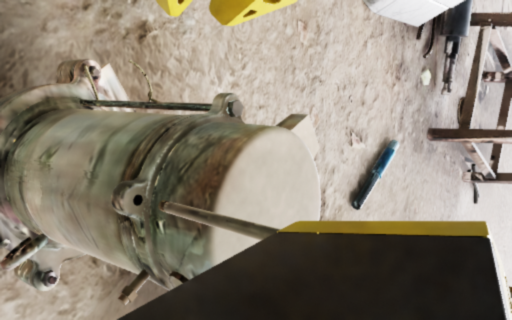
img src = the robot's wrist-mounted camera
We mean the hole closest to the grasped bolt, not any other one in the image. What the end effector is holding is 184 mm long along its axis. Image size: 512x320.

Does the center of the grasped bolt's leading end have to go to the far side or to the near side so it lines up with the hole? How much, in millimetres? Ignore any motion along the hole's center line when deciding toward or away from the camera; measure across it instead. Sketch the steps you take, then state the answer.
Leading end at (162, 205), hole at (137, 200)
Gap along the axis ≈ 21.9 mm
Pushed straight in, it lands at (135, 199)
Its miss has a component of 2.7 px to the near side
Scale that way ≈ 1.56 px/mm
Offset = 2.7 / 1.56 = 1.7 mm
Answer: Far side, 1.7 mm
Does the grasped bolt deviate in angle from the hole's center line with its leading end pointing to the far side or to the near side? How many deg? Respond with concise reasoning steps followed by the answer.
Leading end at (162, 205)
50 mm back along its center line: (209, 218)
If it were straight, that would be at (239, 223)
The difference has a component of 26.1 px to the near side
At about 1.62 px/mm, that's 26.1 / 1.62 = 16.1 mm
Its rear end leans asin(16.1 / 50) = 19° that way, so its leading end points to the far side
Answer: Far side, 19 deg
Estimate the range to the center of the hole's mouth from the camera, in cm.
26.0 cm
